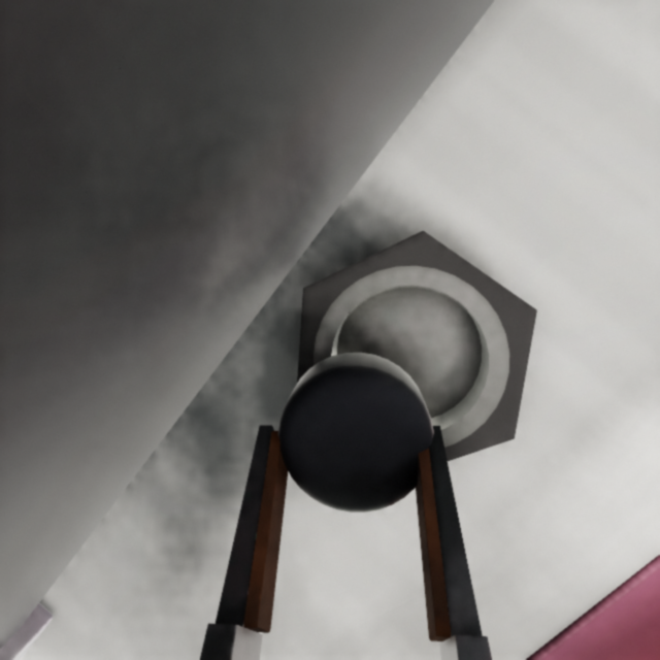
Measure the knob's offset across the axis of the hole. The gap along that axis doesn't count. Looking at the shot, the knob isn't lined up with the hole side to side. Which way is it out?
Left
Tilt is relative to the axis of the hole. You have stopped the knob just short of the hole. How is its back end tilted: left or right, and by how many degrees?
Right, 4.9°
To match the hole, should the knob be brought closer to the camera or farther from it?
Closer
